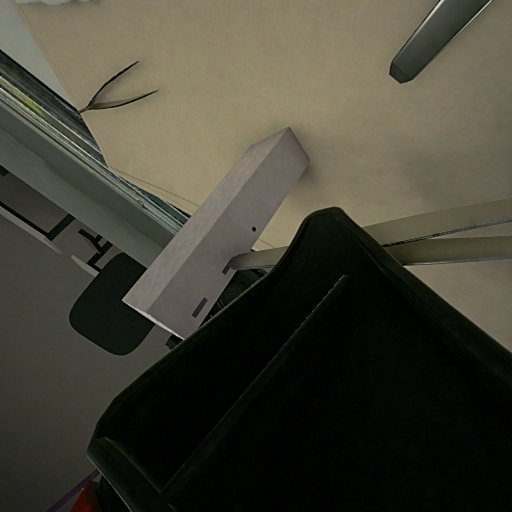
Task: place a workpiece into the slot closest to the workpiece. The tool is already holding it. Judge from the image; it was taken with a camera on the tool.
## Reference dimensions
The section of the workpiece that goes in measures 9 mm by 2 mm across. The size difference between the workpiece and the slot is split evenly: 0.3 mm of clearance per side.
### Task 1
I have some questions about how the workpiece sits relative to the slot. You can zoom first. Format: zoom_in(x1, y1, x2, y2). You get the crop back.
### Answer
zoom_in(170, 210, 270, 310)
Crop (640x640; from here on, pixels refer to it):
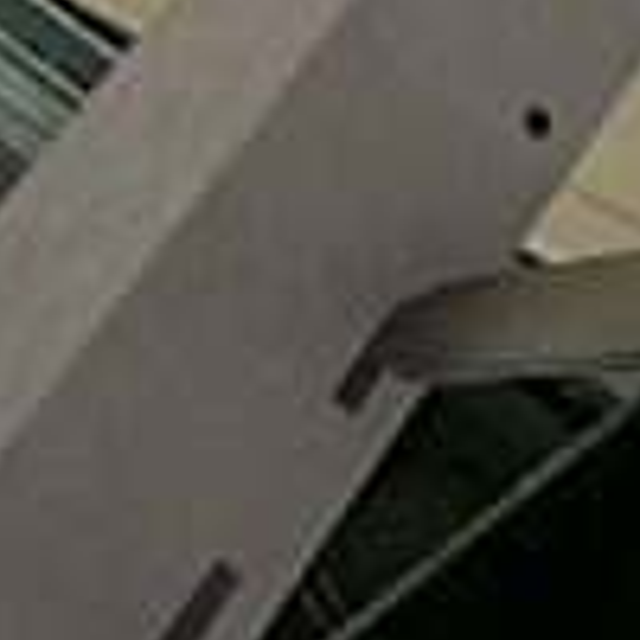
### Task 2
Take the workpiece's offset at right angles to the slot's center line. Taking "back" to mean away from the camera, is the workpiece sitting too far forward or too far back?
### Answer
too far forward
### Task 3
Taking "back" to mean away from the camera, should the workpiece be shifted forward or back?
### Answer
back
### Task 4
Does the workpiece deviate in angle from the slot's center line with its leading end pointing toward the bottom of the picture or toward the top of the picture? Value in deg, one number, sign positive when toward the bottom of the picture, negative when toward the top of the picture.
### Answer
6
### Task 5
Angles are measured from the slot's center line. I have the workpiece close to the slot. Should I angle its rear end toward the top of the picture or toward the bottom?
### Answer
Bottom
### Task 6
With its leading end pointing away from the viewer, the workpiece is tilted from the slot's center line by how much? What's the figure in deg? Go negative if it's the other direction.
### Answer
-8
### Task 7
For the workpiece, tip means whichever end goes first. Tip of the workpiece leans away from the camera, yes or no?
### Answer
No
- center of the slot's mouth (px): (376, 355)
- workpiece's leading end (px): (386, 337)
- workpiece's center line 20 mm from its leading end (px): (597, 313)
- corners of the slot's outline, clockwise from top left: (400, 293), (423, 316), (353, 419), (328, 396)
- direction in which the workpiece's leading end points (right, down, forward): [-0.72, 0.09, 0.69]
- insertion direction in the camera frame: [-0.62, -0.01, 0.78]
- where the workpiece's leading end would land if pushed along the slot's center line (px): (343, 335)
